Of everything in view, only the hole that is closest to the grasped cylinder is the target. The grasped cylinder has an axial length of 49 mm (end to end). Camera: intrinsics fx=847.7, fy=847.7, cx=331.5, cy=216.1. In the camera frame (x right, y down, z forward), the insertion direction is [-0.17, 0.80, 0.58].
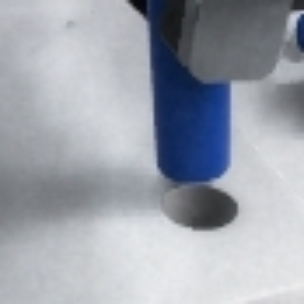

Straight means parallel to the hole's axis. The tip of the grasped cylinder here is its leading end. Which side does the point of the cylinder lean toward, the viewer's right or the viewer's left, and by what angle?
The viewer's right, 5°

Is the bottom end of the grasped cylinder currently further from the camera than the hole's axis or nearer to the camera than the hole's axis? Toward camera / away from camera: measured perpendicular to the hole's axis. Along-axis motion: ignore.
further

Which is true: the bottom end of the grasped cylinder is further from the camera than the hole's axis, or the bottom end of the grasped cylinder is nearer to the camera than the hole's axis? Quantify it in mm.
further, 4 mm

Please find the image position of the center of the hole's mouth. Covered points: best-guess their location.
(200, 206)

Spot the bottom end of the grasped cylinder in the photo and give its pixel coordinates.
(193, 163)

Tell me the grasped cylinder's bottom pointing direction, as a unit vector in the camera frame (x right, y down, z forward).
[-0.08, 0.78, 0.62]

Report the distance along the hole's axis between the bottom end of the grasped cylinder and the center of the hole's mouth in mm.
8 mm

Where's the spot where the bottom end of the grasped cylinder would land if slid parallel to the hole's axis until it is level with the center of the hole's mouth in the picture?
(190, 195)

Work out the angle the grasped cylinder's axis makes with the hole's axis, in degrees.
6°
